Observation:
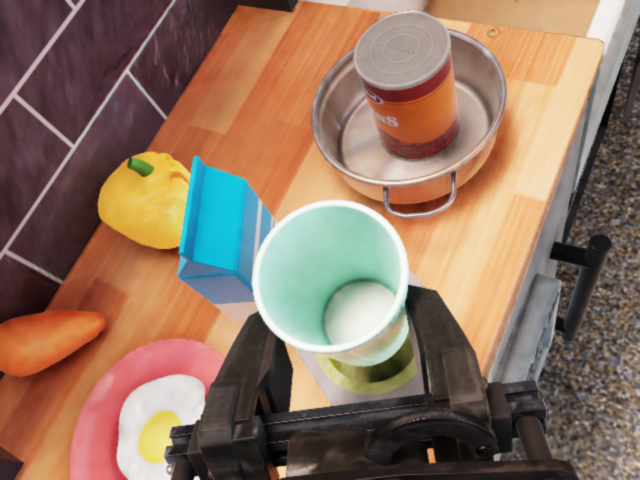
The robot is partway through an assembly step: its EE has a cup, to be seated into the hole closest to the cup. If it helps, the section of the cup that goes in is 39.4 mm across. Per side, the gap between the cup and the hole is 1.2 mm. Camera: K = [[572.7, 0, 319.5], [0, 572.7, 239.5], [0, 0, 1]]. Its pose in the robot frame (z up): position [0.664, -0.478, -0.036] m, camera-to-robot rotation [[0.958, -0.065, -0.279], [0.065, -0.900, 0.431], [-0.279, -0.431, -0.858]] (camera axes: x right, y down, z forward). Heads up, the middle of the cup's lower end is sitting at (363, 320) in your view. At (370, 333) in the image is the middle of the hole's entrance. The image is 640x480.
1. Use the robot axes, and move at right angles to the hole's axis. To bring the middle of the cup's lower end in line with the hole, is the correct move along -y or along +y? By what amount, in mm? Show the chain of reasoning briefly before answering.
Move right ≈ -0.4 mm, along [1.00, 0.07, 0.00]
Move toward the bottom of the picture ≈ 0.6 mm, along [0.07, -1.00, 0.00]
y: -0.4 × 0.07 + 0.6 × -1.0 = -0.6 mm
=> -y, 0.6 mm
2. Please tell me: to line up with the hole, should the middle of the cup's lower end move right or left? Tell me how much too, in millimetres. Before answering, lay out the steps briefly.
Bottom at (363, 320), hole at (370, 333)
Gap along the axis ≈ 15.8 mm
Pushed straight in, it lands at (371, 331)
Its miss has a component of 1.0 px right
Scale that way ≈ 2.31 px/mm
Offset = 1.0 / 2.31 = 0.4 mm
=> Left, 0.4 mm
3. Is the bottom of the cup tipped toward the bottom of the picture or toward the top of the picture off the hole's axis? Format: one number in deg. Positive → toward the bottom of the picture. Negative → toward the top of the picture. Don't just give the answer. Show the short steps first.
Bottom at (363, 320)
50 mm back along its center line: (338, 287)
If it were straight, that would be at (331, 272)
The difference has a component of 14.7 px toward the bottom of the picture
At about 2.84 px/mm, that's 14.7 / 2.84 = 5.2 mm
Its back end leans asin(5.2 / 50) = 6° that way, so its bottom points toward the top of the picture
=> -6
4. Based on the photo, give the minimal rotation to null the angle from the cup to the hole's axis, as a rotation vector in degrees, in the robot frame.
[-6, -3, 0]
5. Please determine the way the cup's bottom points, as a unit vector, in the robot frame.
[-0.06, 0.10, -0.99]
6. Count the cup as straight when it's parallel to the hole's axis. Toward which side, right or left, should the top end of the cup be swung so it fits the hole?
left
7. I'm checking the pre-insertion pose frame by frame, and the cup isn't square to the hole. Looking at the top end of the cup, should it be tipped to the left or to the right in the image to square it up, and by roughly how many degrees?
To the left, about 3°
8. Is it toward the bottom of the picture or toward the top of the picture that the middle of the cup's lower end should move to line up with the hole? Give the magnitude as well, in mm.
Down, 0.6 mm
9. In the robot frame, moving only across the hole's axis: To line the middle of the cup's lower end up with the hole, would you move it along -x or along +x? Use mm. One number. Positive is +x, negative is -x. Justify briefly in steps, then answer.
Move right ≈ -0.4 mm, along [1.00, 0.07, 0.00]
Move toward the bottom of the picture ≈ 0.6 mm, along [0.07, -1.00, 0.00]
x: -0.4 × 1.0 + 0.6 × 0.07 = -0.4 mm
=> -0.4
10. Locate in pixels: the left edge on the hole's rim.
(323, 337)
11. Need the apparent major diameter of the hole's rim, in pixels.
98 px
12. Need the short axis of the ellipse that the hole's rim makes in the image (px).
93 px
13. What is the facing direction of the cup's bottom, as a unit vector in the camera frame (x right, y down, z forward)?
[0.23, 0.34, 0.91]
